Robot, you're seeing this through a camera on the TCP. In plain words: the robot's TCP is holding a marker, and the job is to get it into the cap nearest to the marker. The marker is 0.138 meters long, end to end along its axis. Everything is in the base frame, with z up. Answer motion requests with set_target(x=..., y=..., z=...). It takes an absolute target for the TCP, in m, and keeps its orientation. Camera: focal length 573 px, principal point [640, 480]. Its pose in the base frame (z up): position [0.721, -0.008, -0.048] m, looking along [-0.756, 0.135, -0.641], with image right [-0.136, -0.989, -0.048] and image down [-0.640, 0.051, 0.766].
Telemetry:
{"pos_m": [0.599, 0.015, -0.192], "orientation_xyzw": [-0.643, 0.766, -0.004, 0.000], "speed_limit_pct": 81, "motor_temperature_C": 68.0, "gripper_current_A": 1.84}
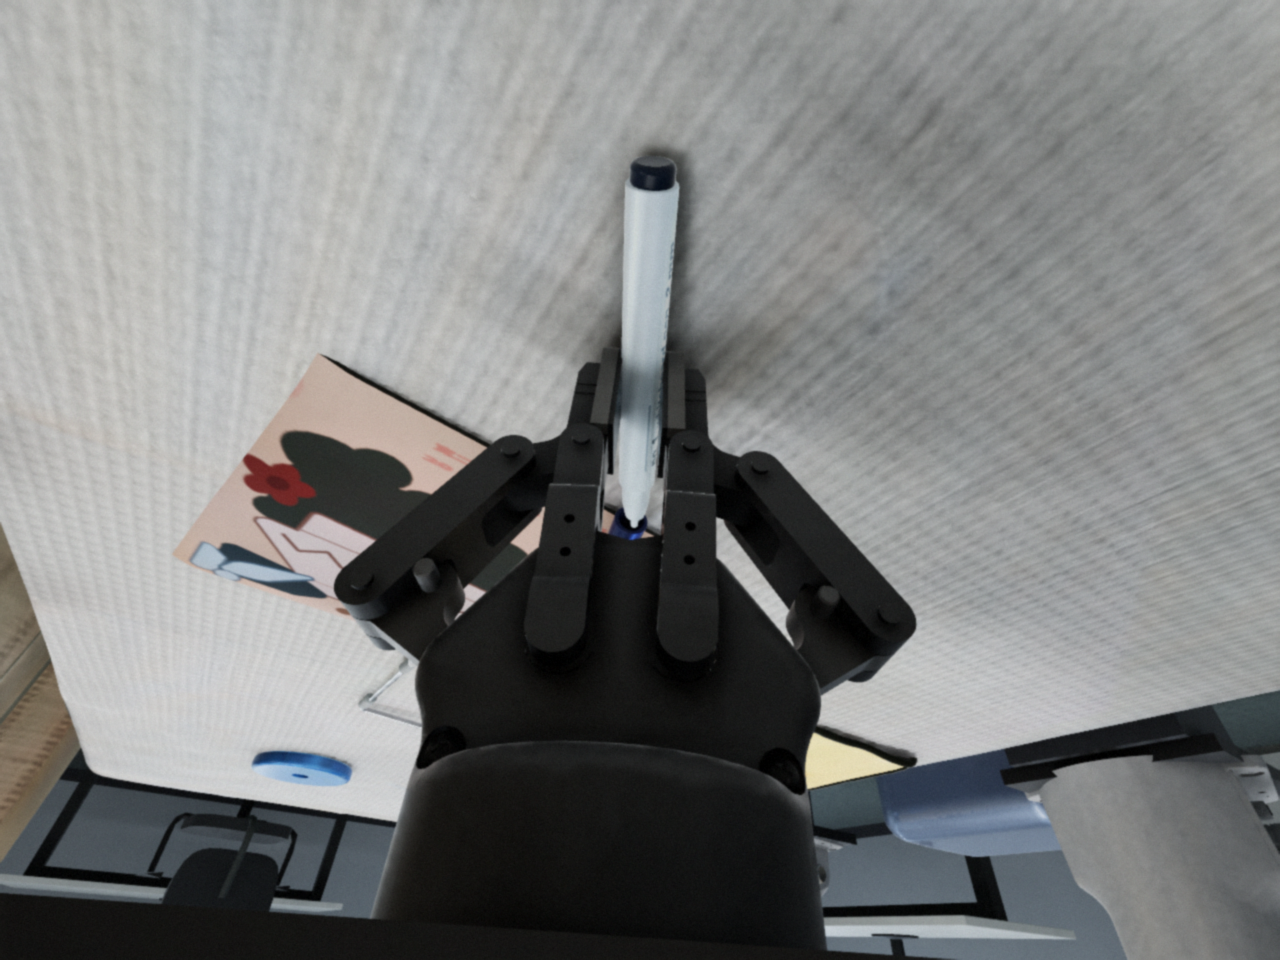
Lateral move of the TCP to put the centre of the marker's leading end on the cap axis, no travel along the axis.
set_target(x=0.599, y=0.015, z=-0.200)

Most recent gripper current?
1.84 A
